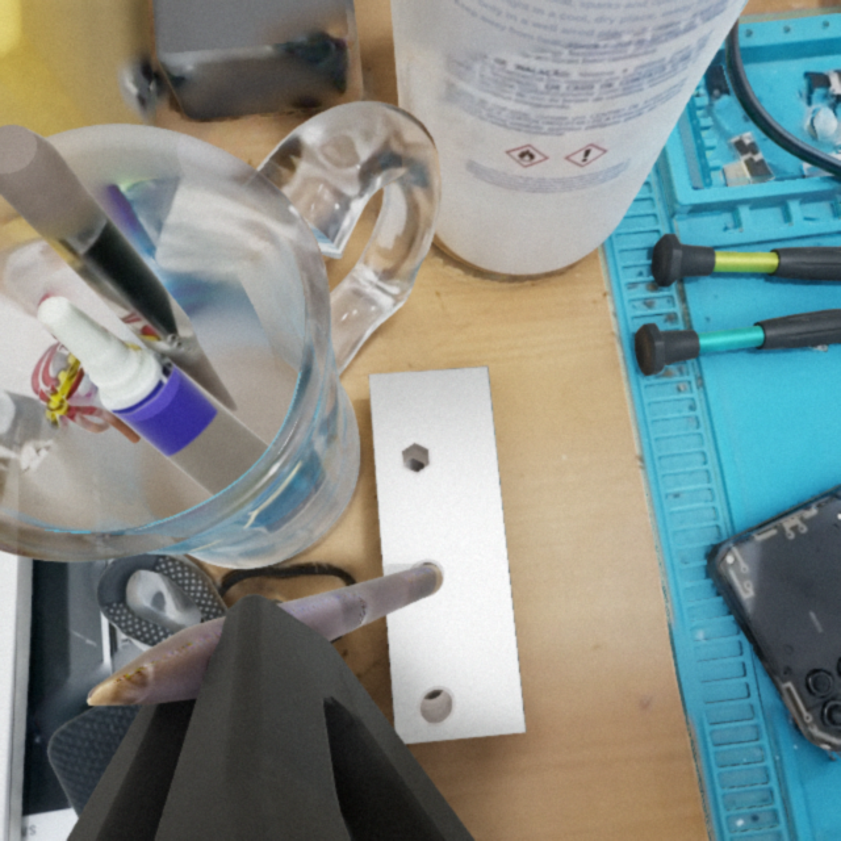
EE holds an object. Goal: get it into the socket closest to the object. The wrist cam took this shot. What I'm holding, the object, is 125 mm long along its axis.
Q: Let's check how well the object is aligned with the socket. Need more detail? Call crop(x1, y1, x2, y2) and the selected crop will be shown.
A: crop(350, 480, 490, 620)
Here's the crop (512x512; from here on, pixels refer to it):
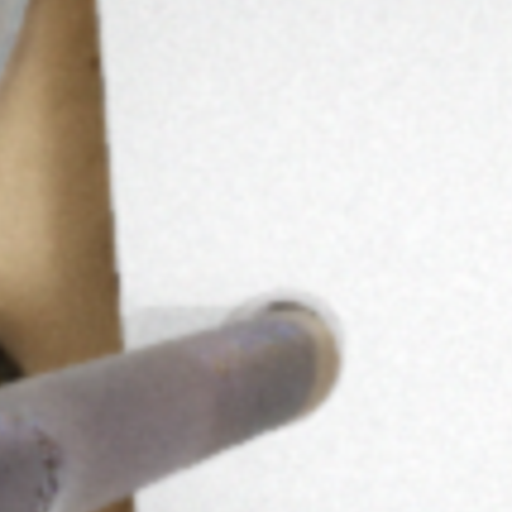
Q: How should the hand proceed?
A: Swing the object's tail end 15 degrees right and 3 degrees toward the top of the picture, pivoting on its leading end. Then slide it straight in.
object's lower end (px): [290, 365]
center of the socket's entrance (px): [277, 359]
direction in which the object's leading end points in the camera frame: [0.23, 0.14, 0.96]
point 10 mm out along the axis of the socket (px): [283, 363]
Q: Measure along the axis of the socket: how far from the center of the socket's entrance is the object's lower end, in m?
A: Can't tell exactly from nearly end-on: probably 0.0050 to 0.0260 m. A look from the side would settle it.
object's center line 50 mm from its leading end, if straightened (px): [335, 397]
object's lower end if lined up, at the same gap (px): [288, 367]
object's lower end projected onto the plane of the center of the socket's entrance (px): [279, 357]
